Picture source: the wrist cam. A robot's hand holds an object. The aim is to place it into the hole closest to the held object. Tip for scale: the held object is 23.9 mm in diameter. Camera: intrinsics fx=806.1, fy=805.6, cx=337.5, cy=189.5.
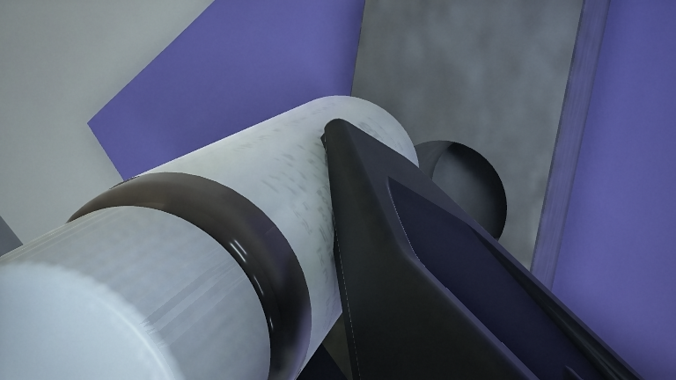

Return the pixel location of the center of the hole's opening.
(440, 206)

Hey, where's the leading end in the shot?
(346, 170)

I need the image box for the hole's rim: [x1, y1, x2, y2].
[378, 140, 506, 271]

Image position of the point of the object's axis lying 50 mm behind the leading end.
(215, 276)

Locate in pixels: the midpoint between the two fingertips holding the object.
(309, 213)

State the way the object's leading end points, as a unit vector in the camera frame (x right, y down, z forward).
[0.26, -0.23, 0.94]

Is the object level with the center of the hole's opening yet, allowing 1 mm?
no

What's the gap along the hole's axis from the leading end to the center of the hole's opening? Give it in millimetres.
32 mm

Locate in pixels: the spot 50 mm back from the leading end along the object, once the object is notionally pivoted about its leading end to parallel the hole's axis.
(158, 210)

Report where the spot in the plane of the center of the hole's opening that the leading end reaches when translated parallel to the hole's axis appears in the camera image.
(408, 157)

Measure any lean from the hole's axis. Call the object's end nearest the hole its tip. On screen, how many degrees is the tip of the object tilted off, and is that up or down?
9°, up

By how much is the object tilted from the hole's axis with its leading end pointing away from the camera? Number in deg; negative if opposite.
+4

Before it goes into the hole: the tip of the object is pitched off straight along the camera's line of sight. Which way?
Away from the lens

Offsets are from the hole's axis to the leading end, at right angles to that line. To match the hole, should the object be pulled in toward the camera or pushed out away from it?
Pulled in
